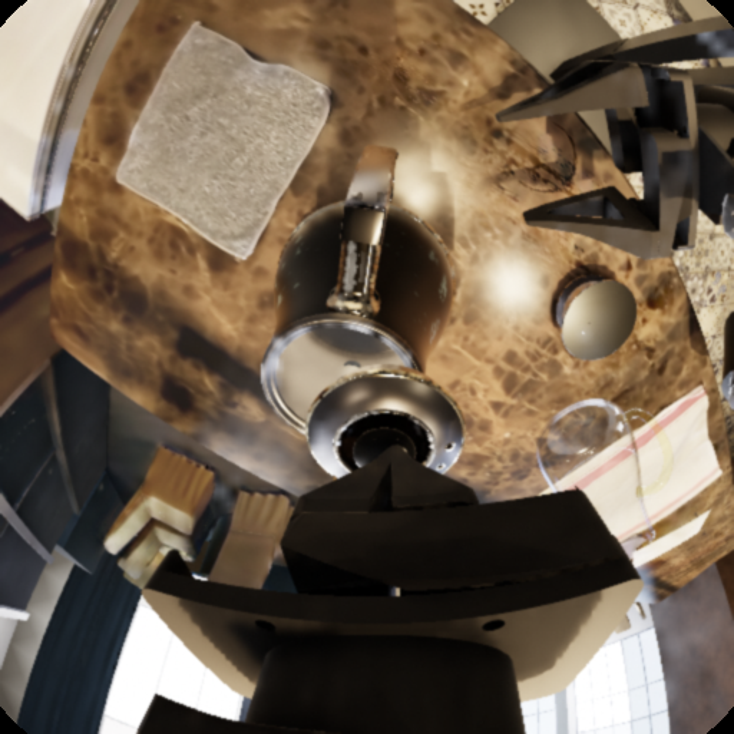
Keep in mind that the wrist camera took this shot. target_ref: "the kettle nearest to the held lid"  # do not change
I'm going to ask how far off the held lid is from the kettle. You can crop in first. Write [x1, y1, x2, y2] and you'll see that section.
[230, 200, 590, 560]
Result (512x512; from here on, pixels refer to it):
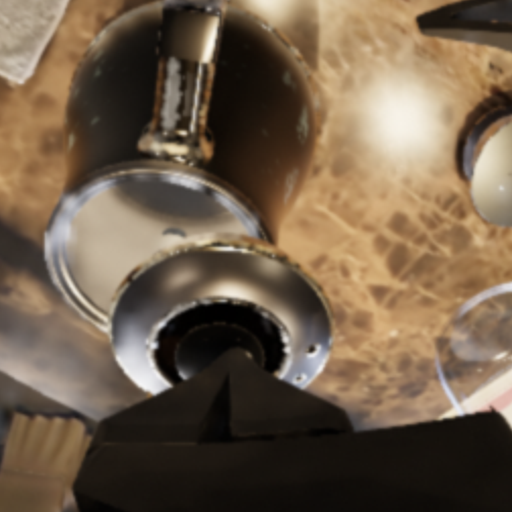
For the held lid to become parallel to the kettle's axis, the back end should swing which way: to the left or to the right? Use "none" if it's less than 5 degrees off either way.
none
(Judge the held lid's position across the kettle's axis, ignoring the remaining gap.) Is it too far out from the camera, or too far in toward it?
Too far out from the camera, 4.2 mm.
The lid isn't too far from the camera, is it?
Yes, it is.
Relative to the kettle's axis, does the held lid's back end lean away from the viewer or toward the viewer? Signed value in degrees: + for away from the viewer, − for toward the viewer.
-6
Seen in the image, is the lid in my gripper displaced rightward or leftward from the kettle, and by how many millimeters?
Rightward, 26.1 mm
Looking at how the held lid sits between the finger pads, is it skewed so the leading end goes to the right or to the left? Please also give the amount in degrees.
1 degree right
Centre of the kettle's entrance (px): [157, 272]
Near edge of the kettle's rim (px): [165, 176]
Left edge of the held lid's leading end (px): [127, 300]
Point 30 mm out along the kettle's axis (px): [144, 330]
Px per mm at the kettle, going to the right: 2.6
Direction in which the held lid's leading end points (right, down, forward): [0.07, -0.50, 0.86]
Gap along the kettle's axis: 12.9 mm
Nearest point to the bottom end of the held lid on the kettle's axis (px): [152, 295]
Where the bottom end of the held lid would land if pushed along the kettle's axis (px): [223, 290]
